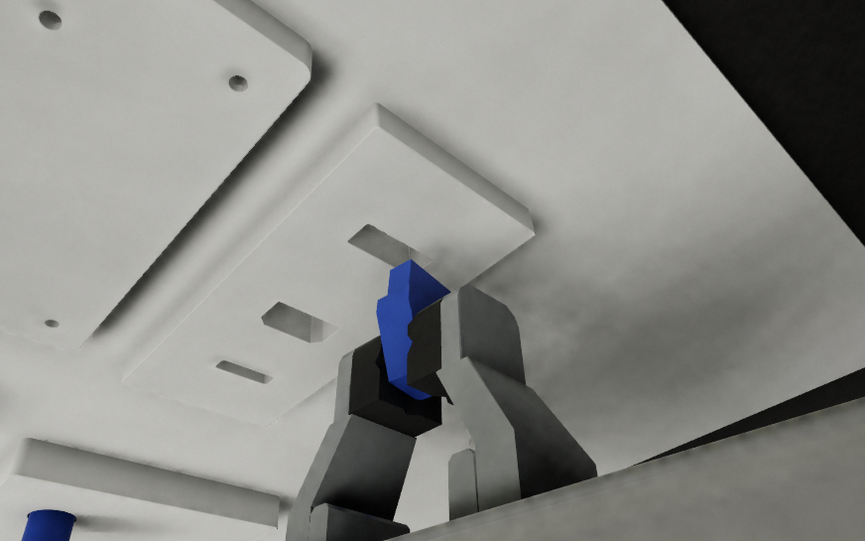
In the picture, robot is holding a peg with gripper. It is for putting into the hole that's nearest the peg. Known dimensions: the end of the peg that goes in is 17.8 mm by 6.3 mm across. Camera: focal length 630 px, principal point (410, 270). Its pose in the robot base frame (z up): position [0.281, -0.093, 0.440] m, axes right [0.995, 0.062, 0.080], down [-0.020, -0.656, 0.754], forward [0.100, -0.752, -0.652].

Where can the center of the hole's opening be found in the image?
(391, 251)
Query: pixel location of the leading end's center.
(425, 285)
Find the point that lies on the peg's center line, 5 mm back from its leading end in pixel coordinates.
(424, 302)
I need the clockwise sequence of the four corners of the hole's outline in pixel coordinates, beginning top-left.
(346, 242), (367, 223), (433, 260), (412, 276)
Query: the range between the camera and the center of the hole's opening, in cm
15.0 cm
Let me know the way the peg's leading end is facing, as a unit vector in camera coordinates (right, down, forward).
[0.06, -0.76, 0.65]
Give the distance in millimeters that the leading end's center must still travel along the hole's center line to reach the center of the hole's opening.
11 mm
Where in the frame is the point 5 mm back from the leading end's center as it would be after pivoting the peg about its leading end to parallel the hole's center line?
(428, 302)
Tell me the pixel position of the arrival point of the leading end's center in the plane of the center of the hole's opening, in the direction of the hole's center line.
(421, 251)
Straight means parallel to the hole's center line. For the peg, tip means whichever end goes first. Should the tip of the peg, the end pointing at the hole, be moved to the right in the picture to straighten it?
No
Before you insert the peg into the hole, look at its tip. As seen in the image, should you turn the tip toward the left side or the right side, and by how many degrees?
The left side, 8 degrees
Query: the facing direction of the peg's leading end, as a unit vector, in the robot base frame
[0.14, 0.01, -0.99]
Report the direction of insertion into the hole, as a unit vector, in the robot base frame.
[0.00, 0.00, -1.00]
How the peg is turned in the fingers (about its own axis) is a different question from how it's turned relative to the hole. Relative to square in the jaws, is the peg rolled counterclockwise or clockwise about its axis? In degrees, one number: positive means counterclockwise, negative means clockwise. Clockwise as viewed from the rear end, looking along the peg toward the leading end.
-6
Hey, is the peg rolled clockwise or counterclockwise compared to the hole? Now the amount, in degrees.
Clockwise, 7°
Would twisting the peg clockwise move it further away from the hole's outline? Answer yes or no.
Yes
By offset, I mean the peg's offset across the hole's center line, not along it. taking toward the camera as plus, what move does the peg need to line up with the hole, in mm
+1 mm
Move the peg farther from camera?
No
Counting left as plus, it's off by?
-7 mm
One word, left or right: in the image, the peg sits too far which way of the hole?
right
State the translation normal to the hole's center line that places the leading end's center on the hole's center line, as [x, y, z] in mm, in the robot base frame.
[-7.3, 0.1, 0.0]
